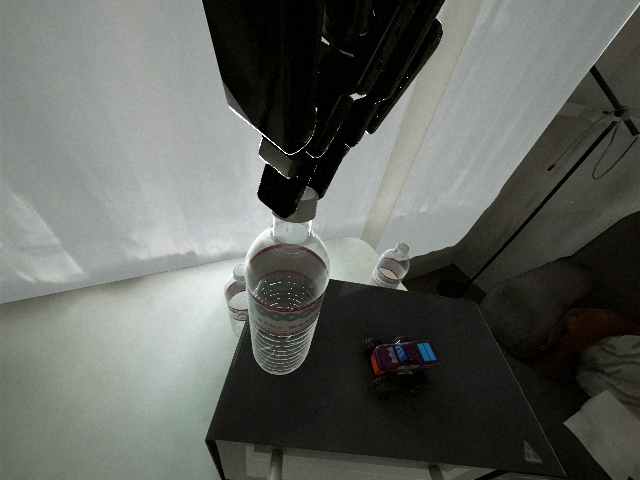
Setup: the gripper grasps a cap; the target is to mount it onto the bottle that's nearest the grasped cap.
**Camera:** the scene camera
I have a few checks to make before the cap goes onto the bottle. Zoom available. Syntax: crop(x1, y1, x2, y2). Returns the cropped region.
crop(260, 170, 360, 270)
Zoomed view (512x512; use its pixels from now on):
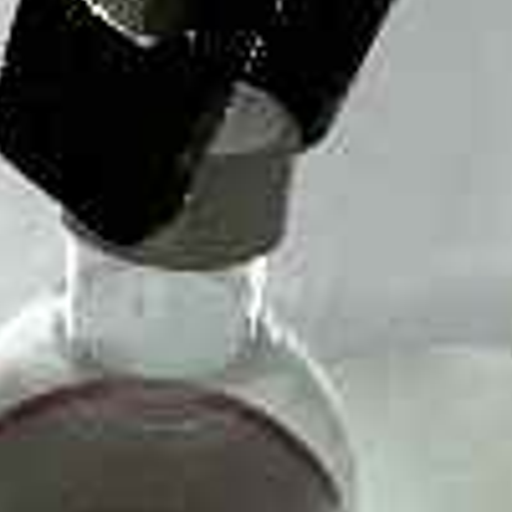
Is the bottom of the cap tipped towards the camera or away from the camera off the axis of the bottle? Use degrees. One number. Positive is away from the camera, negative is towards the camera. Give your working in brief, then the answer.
Bottom at [172, 210]
10 mm back along its center line: [180, 133]
If it were straight, that would be at [179, 137]
The difference has a component of 5.6 px away from the camera
At about 4.68 px/mm, that's 5.6 / 4.68 = 1.2 mm
Its rear end leans asin(1.2 / 10) = 7° that way, so its bottom points towards the camera
Final answer: -7
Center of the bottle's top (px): [162, 313]
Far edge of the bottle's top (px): [169, 245]
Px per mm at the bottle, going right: 7.9
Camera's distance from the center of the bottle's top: 14.7 cm
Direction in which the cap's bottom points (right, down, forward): [-0.16, 0.81, 0.57]
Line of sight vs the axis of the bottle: 50°
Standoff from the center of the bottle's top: 15.6 mm
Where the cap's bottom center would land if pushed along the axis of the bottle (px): [162, 309]
